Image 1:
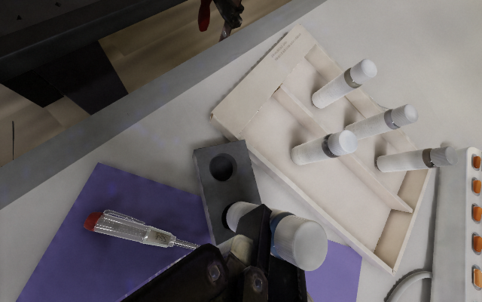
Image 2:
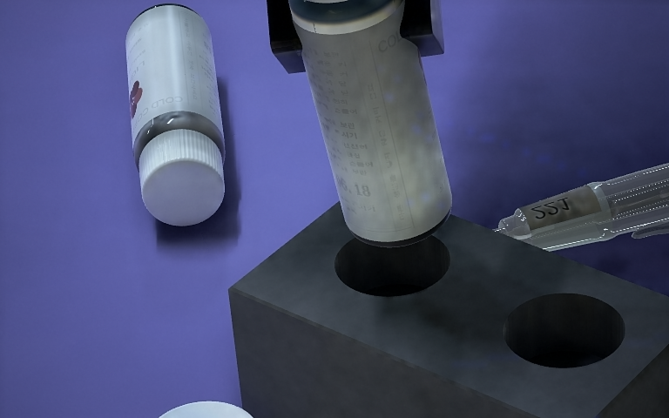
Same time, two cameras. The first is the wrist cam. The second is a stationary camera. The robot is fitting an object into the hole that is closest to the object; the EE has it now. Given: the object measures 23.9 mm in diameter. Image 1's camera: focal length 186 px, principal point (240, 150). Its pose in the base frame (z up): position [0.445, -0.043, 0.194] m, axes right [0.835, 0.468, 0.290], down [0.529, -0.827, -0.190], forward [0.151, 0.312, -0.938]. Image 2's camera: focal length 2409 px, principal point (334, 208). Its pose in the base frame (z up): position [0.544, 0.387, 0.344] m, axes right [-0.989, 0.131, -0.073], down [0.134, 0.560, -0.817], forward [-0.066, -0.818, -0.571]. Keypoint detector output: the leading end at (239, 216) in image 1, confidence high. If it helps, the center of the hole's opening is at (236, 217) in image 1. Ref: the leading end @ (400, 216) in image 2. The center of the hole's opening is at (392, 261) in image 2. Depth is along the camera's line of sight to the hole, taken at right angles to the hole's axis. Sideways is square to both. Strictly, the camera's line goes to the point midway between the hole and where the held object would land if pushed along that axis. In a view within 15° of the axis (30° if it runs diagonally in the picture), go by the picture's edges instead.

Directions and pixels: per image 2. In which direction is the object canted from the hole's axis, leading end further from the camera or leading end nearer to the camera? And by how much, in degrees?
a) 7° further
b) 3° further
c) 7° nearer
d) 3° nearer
b
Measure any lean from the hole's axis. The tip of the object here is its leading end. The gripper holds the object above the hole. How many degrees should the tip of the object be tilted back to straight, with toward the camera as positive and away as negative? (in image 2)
+3°
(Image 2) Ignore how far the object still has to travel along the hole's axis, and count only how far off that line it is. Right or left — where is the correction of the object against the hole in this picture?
Left
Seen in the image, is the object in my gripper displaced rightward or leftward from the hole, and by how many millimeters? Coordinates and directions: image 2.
Rightward, 2.5 mm
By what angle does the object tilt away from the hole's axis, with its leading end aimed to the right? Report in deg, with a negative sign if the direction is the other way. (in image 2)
8
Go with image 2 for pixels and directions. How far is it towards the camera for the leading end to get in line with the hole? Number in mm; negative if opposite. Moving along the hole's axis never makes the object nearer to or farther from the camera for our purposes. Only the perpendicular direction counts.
-1.7
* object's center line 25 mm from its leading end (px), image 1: (253, 222)
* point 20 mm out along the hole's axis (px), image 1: (242, 221)
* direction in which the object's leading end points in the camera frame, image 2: [0.20, 0.77, 0.61]
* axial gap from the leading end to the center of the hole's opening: 13.3 mm
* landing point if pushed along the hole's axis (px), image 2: (403, 265)
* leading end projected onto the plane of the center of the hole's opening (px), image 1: (234, 214)
